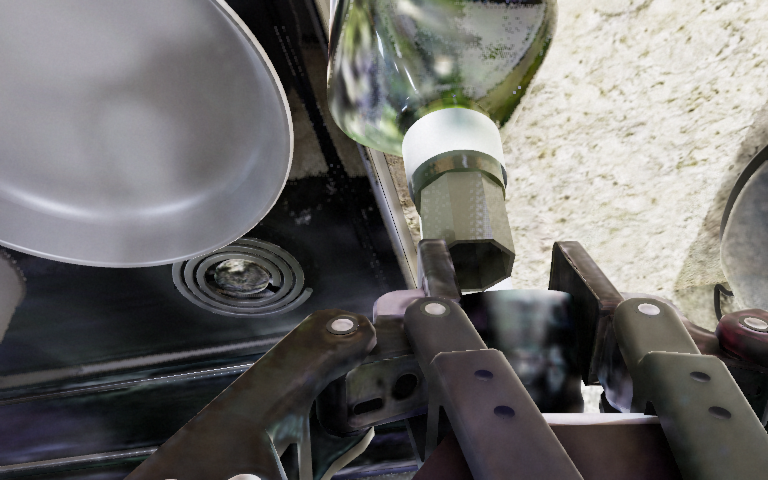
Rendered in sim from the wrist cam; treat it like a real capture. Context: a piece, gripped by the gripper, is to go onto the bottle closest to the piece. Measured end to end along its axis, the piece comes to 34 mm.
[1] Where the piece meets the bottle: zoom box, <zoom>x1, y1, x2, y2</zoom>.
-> <zoom>380, 130, 660, 410</zoom>
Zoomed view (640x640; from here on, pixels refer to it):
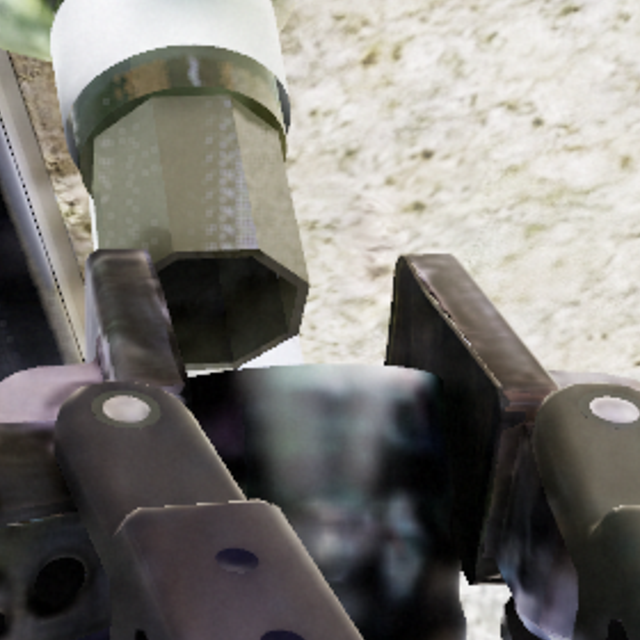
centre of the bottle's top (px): [206, 313]
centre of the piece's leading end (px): [296, 390]
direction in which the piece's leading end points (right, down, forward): [-0.01, -0.96, 0.27]
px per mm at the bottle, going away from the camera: 4.9
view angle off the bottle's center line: 53°
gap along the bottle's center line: 18.5 mm
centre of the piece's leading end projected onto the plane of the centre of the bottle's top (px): [270, 258]
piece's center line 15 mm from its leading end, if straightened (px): [320, 513]
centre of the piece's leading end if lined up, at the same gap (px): [226, 443]

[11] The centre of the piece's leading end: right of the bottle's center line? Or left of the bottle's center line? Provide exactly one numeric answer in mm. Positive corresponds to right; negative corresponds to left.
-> 8.5

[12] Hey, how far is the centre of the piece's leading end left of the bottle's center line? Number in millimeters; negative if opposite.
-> -8.5

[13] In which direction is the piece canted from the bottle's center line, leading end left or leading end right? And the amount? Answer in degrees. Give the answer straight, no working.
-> right, 7°

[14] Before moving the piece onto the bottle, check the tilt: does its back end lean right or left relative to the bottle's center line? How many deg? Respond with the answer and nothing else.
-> left, 7°

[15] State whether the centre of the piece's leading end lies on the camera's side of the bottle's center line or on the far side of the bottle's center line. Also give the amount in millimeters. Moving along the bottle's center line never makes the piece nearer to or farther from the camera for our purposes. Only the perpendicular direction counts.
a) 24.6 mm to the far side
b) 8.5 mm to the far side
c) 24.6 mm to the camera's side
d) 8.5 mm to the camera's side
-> d

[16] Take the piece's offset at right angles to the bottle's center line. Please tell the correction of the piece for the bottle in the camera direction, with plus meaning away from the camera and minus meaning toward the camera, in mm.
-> +8.5 mm

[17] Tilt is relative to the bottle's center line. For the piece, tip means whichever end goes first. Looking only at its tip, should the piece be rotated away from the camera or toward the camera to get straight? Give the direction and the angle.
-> Away from the camera, 23°

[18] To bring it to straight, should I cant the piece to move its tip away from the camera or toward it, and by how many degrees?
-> Tip away from the camera, 23°
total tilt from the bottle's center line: 24°
